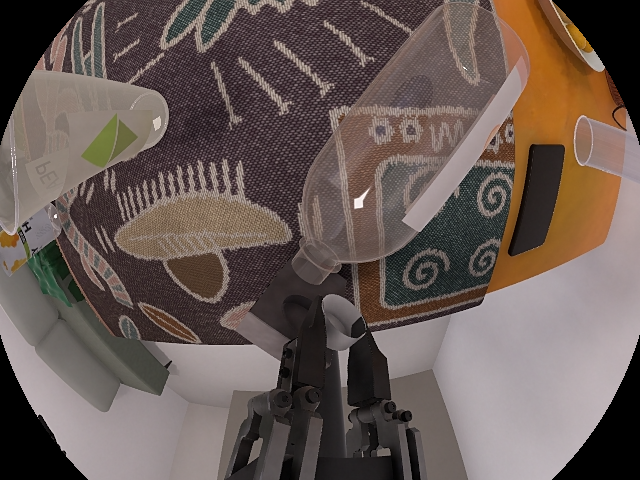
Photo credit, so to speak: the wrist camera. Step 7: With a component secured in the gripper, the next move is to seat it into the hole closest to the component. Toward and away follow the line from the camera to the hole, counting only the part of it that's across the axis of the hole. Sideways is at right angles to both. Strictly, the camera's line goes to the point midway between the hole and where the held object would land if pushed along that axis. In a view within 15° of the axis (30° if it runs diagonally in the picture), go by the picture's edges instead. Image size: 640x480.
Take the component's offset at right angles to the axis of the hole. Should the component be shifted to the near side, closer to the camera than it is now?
No
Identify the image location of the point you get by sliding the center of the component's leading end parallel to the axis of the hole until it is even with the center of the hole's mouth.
[323, 335]
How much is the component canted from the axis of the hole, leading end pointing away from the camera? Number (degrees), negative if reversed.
-1
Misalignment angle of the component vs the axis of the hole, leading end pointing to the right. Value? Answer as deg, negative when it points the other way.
0
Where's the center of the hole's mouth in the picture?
[306, 315]
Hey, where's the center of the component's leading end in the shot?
[329, 329]
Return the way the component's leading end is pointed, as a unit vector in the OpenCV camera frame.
[-0.57, 0.73, 0.36]
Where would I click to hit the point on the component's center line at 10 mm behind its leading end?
[339, 320]
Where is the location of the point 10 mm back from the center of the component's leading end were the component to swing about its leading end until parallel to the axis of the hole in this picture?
[339, 320]
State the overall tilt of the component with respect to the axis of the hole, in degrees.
1
